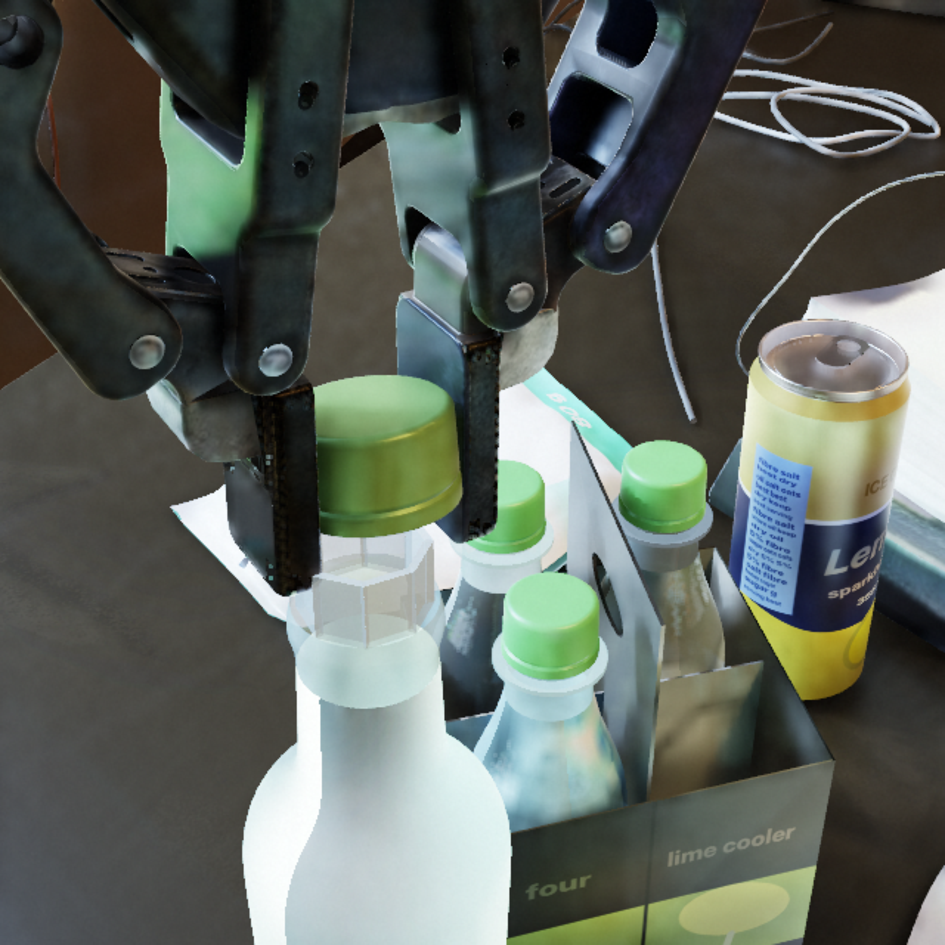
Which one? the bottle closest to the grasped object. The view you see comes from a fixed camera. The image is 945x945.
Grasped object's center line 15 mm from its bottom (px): (366, 411)
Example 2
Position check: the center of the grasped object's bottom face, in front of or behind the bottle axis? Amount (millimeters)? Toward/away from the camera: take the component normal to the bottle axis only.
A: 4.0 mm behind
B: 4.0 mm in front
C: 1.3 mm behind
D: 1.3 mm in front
A
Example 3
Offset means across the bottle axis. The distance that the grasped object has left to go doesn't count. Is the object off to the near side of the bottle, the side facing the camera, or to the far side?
far
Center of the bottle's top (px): (362, 542)
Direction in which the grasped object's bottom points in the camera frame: [0.08, 0.91, 0.41]
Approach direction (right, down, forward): [0.00, 0.83, 0.56]
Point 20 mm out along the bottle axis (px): (357, 436)
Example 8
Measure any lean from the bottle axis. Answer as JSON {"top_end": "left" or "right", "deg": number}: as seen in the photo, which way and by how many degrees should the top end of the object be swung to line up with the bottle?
{"top_end": "right", "deg": 4}
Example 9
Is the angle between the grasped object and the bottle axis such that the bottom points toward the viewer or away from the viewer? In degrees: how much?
Toward, 10°
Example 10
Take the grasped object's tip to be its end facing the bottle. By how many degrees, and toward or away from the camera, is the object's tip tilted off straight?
10 degrees, toward the camera.
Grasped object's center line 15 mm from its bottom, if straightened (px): (372, 418)
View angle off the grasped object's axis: 65°
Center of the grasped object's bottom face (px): (376, 498)
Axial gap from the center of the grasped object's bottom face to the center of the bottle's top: 5.5 mm
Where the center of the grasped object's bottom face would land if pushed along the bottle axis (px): (377, 527)
